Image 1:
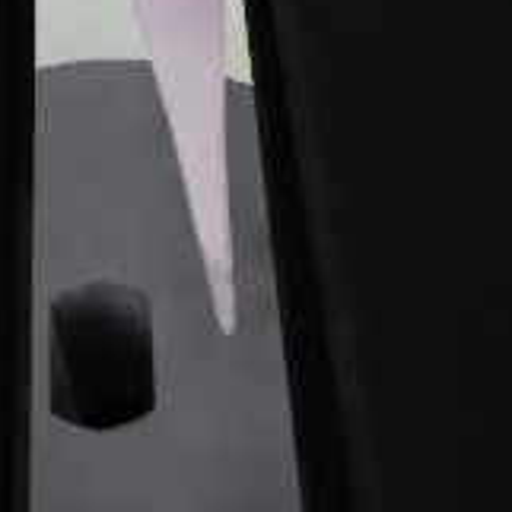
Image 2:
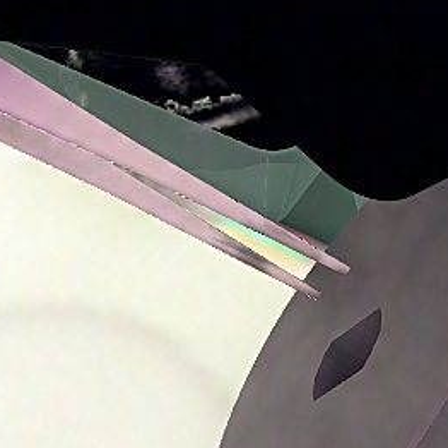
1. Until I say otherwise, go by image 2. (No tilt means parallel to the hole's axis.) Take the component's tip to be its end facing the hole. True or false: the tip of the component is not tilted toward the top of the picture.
False
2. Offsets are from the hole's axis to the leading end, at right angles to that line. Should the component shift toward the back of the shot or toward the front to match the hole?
Toward the front
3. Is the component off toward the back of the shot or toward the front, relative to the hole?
Toward the back
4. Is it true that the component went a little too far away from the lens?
Yes
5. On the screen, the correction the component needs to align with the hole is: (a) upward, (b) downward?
(b) downward
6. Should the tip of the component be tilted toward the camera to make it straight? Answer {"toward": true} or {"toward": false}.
{"toward": false}
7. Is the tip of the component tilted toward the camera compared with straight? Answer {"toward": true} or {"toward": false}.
{"toward": true}
